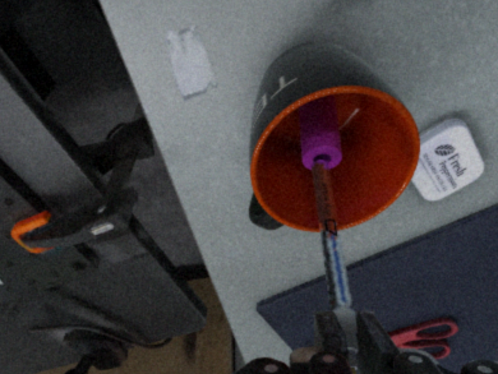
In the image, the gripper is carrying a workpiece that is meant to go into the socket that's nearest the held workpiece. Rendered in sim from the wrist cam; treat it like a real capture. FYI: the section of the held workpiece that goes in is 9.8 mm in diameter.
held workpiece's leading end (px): (319, 165)
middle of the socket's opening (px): (322, 159)
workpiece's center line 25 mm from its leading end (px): (324, 195)
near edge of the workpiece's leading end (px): (319, 158)
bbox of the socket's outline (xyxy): [313, 153, 331, 165]
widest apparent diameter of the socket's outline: 18 px
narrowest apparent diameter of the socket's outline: 11 px
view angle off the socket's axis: 54.0 degrees
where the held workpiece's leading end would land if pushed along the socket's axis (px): (319, 157)
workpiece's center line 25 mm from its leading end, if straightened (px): (323, 202)
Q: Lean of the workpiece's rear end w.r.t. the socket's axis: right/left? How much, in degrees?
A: 2.3 degrees right
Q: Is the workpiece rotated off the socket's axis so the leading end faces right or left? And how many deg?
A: 2.3 degrees left
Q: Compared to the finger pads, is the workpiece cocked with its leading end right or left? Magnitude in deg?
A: 1.2 degrees left
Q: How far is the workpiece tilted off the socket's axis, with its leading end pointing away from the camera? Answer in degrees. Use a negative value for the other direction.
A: +14.3
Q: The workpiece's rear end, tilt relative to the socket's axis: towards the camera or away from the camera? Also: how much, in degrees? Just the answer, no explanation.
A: 14.3 degrees towards
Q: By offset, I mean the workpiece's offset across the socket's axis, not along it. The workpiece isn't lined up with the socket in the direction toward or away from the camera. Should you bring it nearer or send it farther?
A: Farther
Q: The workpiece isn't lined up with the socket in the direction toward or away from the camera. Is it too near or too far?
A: Too near
